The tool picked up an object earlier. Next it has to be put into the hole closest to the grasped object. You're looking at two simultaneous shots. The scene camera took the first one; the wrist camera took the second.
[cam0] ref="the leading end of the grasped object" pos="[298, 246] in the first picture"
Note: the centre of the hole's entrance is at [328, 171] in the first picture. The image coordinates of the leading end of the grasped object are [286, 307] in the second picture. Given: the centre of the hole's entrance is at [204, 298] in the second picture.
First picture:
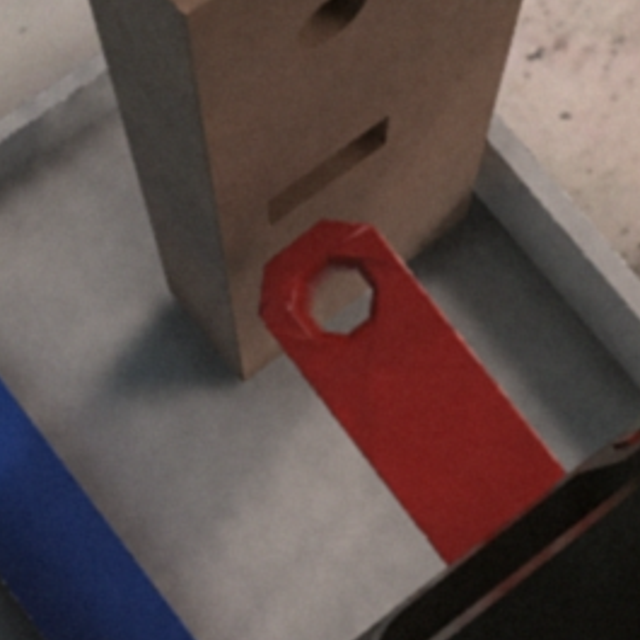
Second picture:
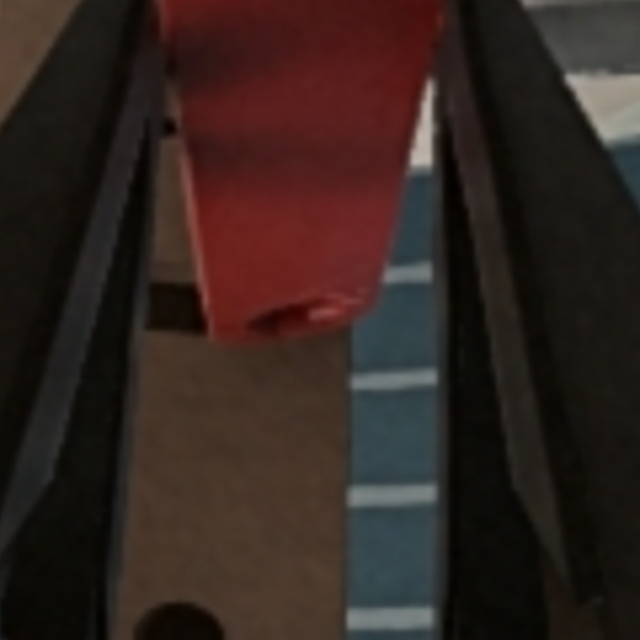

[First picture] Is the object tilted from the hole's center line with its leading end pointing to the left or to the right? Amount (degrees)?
1° right

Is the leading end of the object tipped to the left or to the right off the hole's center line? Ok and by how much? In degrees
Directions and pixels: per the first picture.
1° right

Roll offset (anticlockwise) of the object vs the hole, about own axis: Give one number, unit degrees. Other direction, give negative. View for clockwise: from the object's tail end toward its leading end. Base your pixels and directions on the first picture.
15

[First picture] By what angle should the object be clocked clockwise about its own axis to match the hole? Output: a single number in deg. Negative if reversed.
15

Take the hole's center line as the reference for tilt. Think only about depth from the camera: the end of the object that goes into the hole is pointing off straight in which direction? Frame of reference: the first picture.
Toward the camera

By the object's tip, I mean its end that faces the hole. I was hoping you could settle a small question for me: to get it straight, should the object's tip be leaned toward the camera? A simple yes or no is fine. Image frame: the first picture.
No

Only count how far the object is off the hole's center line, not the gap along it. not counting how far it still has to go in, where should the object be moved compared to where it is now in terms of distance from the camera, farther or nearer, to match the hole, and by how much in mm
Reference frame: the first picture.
farther, 5.0 mm

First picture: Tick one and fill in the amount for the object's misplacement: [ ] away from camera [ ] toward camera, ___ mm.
Toward camera, 5.0 mm

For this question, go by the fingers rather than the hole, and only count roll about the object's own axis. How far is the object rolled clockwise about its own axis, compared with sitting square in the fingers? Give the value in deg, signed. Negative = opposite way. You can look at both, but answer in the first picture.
-15
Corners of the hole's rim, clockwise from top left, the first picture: [267, 201], [389, 114], [385, 143], [269, 227]
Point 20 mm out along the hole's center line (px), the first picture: [415, 277]
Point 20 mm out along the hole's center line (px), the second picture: [193, 256]
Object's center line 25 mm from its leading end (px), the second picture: [288, 245]
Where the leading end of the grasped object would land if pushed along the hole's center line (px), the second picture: [287, 319]
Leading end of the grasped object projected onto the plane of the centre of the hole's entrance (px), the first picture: [267, 208]

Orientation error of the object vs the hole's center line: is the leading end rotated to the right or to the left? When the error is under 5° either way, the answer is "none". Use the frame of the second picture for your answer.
none

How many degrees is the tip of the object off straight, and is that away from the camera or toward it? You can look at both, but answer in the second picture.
2°, toward the camera

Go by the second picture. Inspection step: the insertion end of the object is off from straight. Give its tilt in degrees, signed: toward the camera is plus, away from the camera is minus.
2°
